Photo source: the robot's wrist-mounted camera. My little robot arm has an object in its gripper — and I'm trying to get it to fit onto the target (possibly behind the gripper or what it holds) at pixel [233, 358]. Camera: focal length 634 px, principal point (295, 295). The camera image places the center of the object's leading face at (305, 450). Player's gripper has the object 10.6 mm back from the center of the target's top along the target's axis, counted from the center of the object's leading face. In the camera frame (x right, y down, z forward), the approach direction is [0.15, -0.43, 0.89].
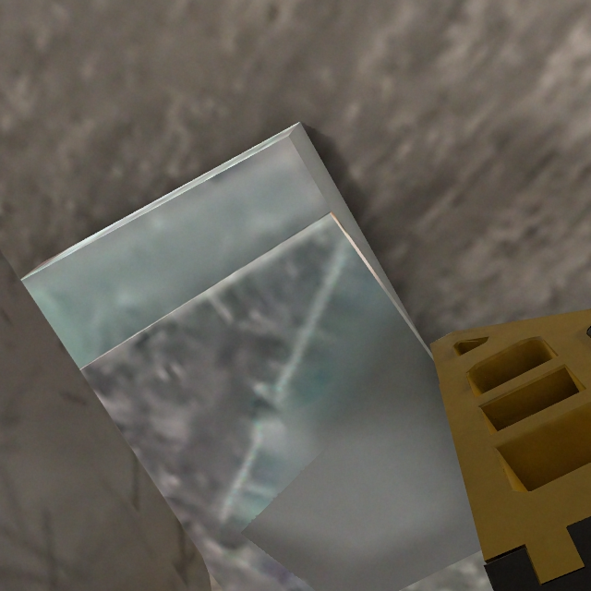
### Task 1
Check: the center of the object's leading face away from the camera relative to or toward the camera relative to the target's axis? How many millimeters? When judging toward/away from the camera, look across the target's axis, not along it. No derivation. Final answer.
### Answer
Away, 7.8 mm

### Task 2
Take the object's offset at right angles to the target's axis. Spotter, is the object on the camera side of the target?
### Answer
No

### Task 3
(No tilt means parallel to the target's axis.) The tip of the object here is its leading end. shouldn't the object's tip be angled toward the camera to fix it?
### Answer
yes

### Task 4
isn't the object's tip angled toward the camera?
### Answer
no

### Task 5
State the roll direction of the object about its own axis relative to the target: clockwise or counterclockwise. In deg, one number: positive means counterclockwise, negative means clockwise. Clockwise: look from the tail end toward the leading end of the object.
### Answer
4

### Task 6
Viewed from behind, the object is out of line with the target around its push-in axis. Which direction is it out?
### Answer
Counterclockwise
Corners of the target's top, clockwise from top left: (9, 287), (285, 126), (459, 431), (195, 523)
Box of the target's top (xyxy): [9, 126, 459, 523]
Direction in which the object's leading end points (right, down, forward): [0.14, -0.31, 0.94]
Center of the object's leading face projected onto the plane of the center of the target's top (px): (312, 417)
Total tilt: 8 degrees
